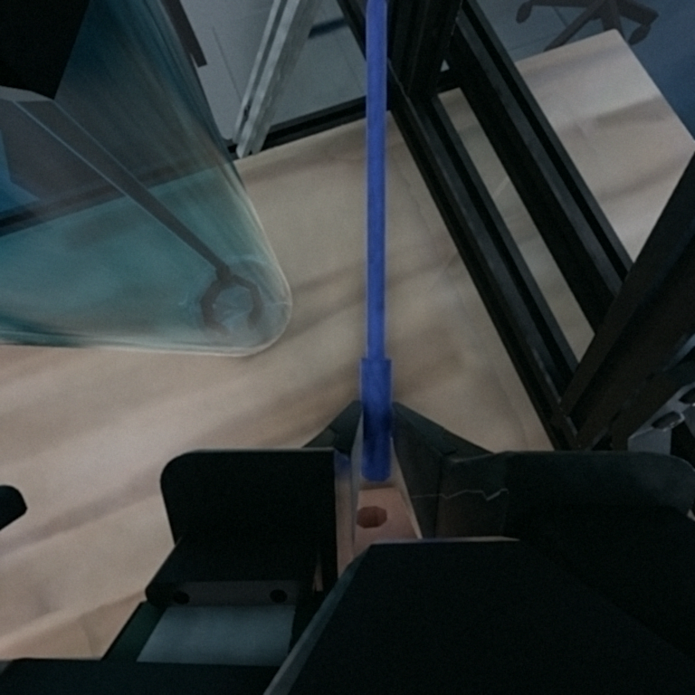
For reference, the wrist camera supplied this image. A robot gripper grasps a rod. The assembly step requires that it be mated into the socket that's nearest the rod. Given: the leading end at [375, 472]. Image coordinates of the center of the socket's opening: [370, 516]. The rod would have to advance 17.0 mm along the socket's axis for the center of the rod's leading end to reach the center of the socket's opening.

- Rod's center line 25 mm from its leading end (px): [375, 421]
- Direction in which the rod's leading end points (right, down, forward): [0.01, 1.00, 0.06]
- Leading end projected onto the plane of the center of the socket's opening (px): [380, 510]

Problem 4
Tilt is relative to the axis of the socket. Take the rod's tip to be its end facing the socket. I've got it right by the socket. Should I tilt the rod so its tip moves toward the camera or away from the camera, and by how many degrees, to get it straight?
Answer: Tip toward the camera, 11.3°

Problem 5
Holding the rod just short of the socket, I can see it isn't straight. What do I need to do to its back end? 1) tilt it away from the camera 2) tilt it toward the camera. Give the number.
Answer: 1

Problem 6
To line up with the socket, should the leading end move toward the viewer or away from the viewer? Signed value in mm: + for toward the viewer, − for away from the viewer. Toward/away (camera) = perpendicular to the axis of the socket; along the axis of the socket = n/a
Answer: 3.3

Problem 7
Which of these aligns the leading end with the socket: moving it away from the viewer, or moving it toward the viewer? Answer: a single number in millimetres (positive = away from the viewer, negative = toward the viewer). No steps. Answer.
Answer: -3.3

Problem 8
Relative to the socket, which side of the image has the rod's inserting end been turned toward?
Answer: Left

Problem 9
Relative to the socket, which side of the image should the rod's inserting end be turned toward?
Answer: Right

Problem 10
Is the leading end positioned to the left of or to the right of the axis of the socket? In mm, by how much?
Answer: 4.7 mm right

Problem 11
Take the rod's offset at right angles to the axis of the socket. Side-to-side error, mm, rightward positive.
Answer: 4.7 mm
